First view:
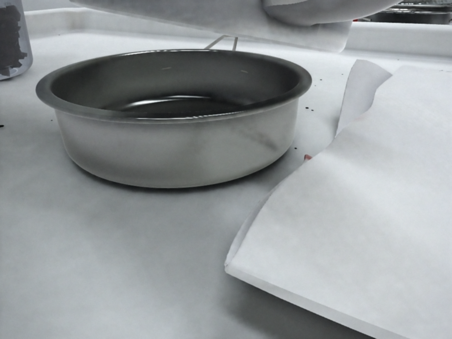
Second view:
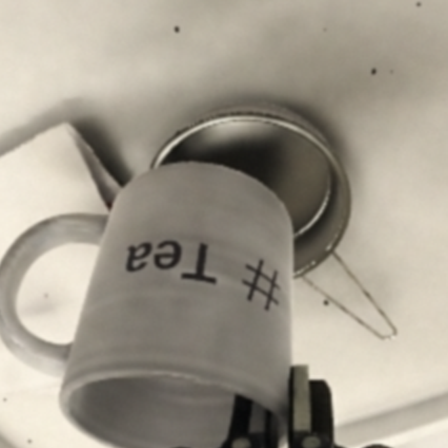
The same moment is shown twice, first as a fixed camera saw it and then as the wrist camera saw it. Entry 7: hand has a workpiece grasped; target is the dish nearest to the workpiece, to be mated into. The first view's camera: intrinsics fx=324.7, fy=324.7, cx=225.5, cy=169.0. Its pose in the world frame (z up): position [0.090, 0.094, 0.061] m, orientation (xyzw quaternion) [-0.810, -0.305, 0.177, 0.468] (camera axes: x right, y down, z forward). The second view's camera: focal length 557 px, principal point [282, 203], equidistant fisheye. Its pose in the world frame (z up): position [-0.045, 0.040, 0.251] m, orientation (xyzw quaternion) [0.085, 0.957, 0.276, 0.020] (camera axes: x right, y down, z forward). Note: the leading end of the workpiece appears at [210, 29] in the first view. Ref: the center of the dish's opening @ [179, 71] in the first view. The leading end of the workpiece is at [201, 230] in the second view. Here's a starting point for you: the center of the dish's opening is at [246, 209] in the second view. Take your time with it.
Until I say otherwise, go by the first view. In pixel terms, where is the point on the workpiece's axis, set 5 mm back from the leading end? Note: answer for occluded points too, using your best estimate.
[213, 12]

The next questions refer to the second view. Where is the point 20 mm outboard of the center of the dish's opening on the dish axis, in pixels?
[244, 233]

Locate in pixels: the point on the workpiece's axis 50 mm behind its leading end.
[187, 323]

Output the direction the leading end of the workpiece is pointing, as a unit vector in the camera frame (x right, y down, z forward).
[0.01, -0.69, 0.72]

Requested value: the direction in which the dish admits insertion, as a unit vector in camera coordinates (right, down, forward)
[-0.01, -0.53, 0.85]

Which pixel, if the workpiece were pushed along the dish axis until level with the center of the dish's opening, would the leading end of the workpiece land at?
[205, 210]

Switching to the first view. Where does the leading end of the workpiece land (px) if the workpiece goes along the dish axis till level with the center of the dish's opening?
[212, 81]

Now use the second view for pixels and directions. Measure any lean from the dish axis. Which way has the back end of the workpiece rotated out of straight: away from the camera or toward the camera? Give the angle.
Away from the camera, 11.7°

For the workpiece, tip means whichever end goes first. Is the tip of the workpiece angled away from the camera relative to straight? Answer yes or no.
no

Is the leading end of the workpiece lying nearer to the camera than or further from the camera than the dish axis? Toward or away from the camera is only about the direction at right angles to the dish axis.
further

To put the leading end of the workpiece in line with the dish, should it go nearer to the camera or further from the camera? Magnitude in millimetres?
nearer, 4.0 mm
